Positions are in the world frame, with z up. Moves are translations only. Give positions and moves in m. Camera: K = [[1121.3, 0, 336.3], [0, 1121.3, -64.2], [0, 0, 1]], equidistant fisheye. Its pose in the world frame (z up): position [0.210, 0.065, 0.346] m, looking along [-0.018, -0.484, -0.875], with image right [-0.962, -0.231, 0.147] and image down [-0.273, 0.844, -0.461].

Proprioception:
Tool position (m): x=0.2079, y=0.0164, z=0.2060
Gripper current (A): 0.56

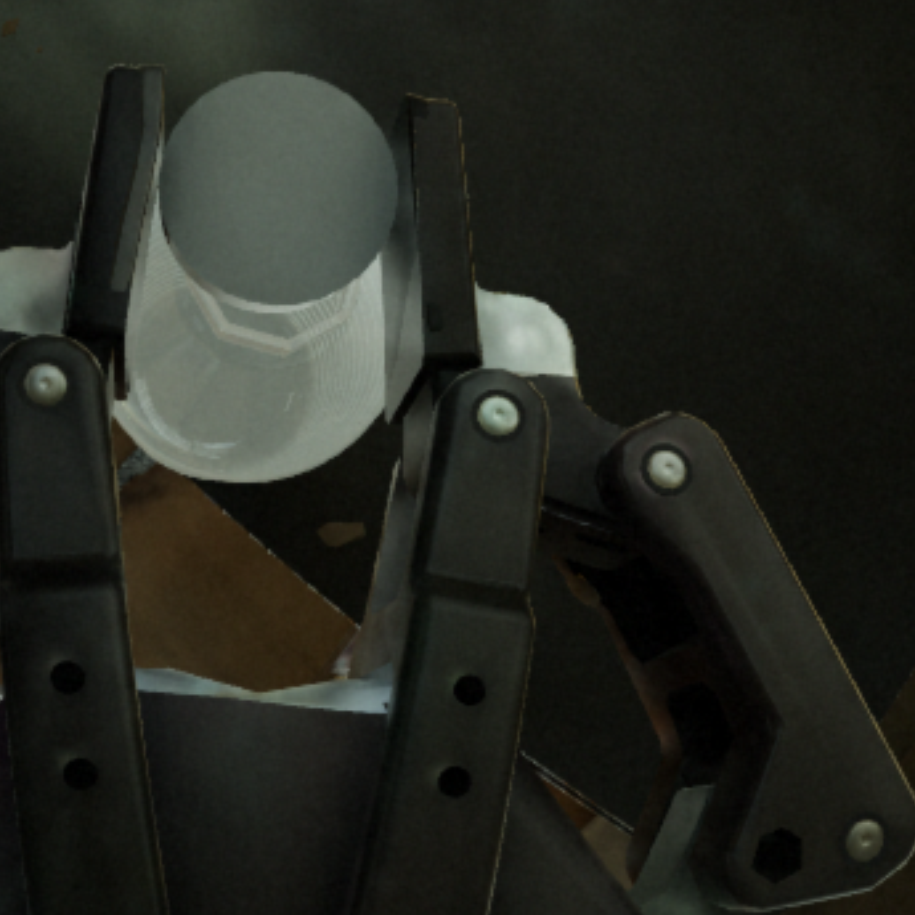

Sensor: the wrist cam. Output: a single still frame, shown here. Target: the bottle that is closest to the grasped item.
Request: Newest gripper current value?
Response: 0.56 A

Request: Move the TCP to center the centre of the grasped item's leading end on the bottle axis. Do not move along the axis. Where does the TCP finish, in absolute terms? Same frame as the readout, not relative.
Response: x=0.2049, y=0.0229, z=0.2060
